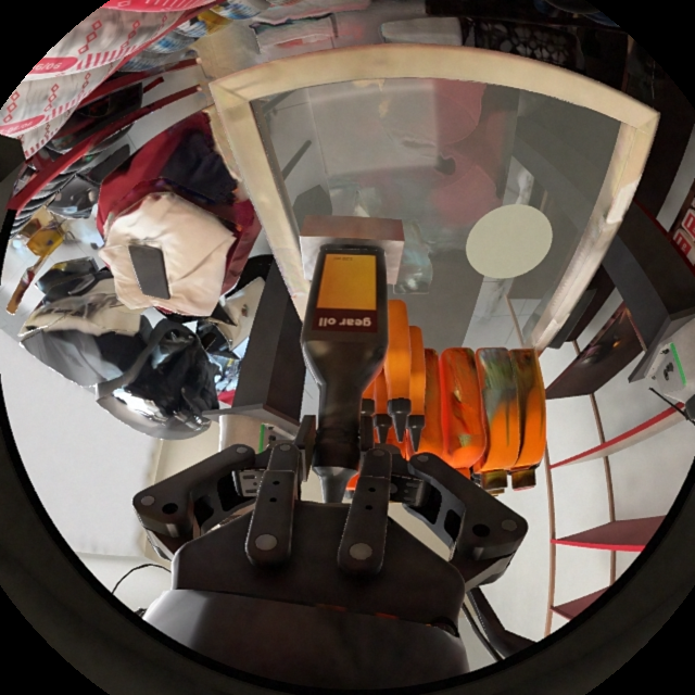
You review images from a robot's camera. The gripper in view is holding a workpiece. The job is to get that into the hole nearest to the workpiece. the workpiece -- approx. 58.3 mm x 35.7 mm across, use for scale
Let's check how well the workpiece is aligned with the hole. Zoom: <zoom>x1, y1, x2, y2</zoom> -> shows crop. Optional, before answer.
<zoom>160, 150, 540, 530</zoom>
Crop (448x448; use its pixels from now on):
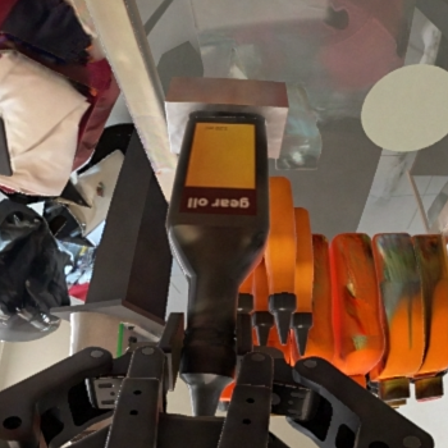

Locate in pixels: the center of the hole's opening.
(226, 130)

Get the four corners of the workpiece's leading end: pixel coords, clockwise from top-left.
(187, 115), (265, 117), (262, 151), (190, 149)

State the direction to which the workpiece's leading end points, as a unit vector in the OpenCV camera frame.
[0.06, -0.82, 0.57]

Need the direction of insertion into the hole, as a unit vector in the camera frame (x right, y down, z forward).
[0.05, -0.84, 0.53]

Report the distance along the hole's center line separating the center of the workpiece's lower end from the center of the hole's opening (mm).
3.5 mm

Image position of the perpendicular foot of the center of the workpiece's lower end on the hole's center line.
(225, 133)

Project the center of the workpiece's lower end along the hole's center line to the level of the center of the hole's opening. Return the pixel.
(226, 130)

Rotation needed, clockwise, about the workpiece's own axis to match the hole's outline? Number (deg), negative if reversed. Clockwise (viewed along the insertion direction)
1.7

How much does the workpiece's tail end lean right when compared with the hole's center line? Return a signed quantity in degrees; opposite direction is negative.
-0.5

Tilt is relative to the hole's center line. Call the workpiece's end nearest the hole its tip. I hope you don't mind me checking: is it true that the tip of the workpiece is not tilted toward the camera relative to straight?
Yes

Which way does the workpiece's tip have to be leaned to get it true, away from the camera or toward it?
Toward
